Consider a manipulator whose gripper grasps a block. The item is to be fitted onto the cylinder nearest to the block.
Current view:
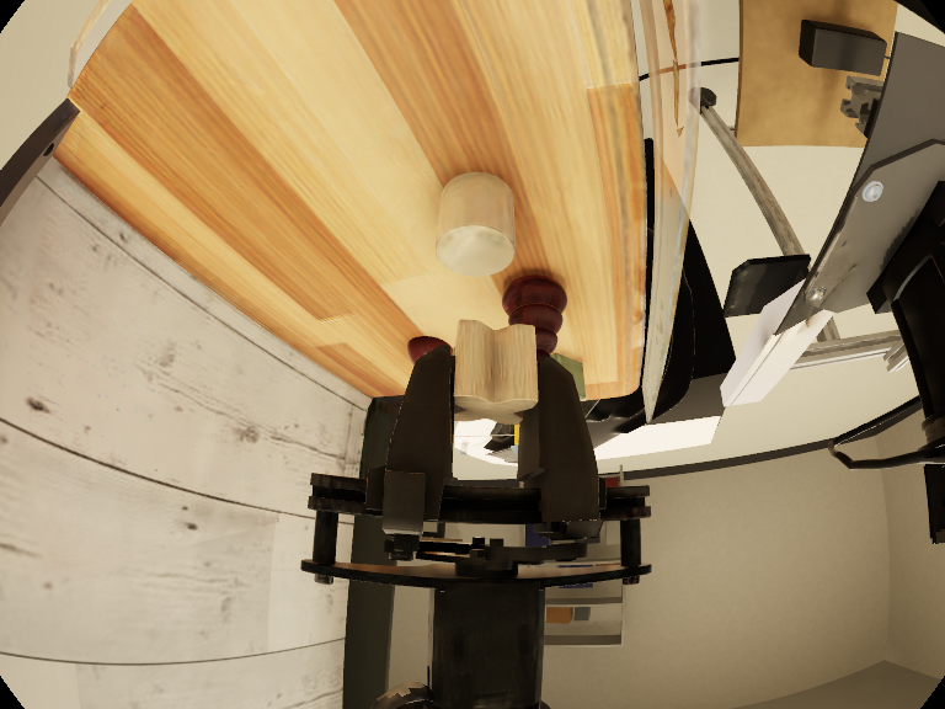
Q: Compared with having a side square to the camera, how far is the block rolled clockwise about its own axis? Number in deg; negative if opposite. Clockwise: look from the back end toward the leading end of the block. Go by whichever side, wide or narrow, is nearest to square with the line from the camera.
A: 9
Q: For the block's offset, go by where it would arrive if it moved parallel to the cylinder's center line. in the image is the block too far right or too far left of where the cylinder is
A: too far right
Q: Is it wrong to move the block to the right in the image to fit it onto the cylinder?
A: Yes
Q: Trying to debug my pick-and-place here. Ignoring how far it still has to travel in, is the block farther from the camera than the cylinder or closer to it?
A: Farther
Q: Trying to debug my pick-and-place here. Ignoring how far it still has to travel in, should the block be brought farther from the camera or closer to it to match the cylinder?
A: Closer
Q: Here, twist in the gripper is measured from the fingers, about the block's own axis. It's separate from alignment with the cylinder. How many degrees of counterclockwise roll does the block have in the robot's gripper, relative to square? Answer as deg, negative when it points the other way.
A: 1
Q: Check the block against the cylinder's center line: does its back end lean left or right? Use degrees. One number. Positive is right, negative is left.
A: 0
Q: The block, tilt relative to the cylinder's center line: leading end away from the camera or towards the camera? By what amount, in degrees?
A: 0°
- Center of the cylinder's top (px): (474, 253)
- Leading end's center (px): (491, 340)
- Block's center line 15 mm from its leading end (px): (490, 383)
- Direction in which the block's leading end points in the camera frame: [0.03, -0.90, 0.44]
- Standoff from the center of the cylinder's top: 31.7 mm
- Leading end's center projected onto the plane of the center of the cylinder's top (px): (492, 265)
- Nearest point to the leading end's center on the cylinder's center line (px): (471, 330)
